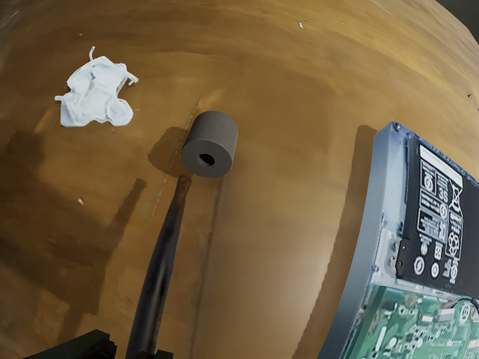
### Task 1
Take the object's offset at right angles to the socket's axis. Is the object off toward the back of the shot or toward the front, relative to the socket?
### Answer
Toward the front
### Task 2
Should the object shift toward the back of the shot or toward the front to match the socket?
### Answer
Toward the back
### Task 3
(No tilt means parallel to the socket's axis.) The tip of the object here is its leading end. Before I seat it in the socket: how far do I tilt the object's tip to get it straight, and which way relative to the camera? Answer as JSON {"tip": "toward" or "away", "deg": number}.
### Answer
{"tip": "away", "deg": 4}
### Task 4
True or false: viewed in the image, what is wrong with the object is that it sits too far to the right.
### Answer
False
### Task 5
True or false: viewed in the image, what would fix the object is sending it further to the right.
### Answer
True
